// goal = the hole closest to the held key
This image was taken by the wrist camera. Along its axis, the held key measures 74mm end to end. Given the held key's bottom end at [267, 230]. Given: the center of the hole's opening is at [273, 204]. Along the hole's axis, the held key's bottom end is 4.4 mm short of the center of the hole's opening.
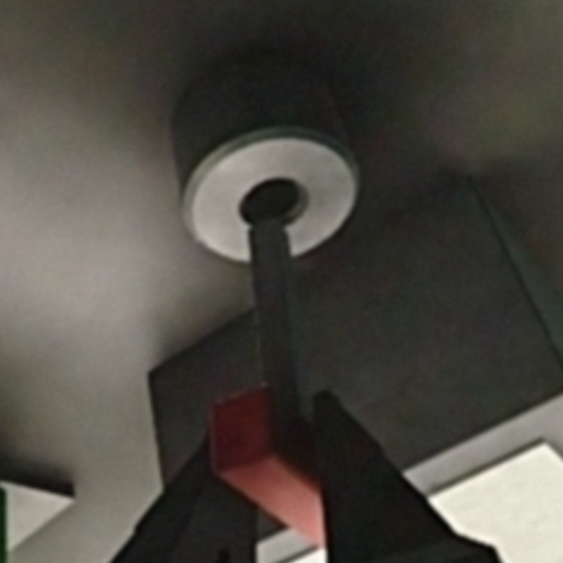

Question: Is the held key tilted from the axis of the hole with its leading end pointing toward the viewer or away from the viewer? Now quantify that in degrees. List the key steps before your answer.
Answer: Leading end at [267, 230]
50 mm back along its center line: [288, 404]
If it were straight, that would be at [313, 398]
The difference has a component of 0.1 px away from the viewer
At about 2.55 px/mm, that's 0.1 / 2.55 = 0.0 mm
Its rear end leans asin(0.0 / 50) = 0° that way
Final answer: 0°
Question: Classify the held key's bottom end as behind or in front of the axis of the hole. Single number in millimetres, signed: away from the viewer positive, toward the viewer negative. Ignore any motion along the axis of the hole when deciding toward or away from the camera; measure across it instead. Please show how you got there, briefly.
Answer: Leading end at [267, 230], hole at [273, 204]
Gap along the axis ≈ 4.4 mm
Pushed straight in, it lands at [264, 217]
Its miss has a component of 10.3 px away from the viewer
Scale that way ≈ 2.88 px/mm
Offset = 10.3 / 2.88 = 3.6 mm
Final answer: +3.6
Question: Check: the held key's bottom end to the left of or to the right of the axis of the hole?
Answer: left
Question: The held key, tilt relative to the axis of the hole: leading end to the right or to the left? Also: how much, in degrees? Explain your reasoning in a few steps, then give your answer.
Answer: Leading end at [267, 230]
50 mm back along its center line: [288, 404]
If it were straight, that would be at [313, 398]
The difference has a component of 25.7 px to the left
At about 4.77 px/mm, that's 25.7 / 4.77 = 5.4 mm
Its rear end leans asin(5.4 / 50) = 6° that way, so its leading end points to the right
Final answer: 6° right
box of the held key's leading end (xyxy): [245, 214, 289, 245]
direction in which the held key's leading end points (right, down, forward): [-0.08, -0.80, 0.60]
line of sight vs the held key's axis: 47°
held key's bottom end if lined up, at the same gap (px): [277, 217]
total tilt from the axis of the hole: 6°
